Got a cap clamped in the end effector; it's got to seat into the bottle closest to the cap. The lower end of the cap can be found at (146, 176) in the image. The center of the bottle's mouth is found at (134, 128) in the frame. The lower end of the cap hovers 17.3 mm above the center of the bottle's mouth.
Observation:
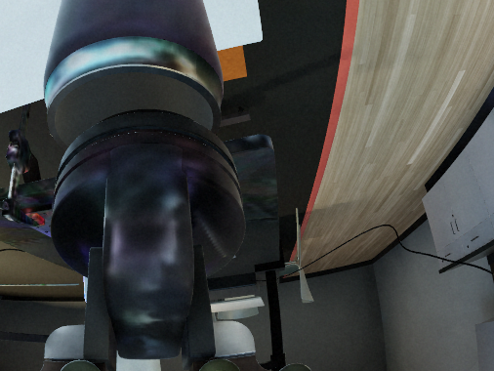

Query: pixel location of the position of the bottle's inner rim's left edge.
(56, 130)

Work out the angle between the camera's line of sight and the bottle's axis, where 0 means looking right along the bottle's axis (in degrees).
55°

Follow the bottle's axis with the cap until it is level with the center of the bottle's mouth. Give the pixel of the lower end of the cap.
(145, 143)

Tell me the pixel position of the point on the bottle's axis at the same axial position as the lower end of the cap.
(134, 162)

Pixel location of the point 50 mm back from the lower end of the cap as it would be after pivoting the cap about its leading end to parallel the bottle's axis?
(149, 288)

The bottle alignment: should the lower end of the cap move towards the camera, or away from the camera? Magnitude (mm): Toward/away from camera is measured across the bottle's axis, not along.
towards, 13 mm

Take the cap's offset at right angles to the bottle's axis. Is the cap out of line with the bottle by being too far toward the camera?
No

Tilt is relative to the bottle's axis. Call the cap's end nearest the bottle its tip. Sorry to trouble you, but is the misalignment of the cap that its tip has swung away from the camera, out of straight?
Yes

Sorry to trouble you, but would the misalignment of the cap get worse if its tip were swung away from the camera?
Yes

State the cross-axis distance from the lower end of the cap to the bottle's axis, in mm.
14 mm
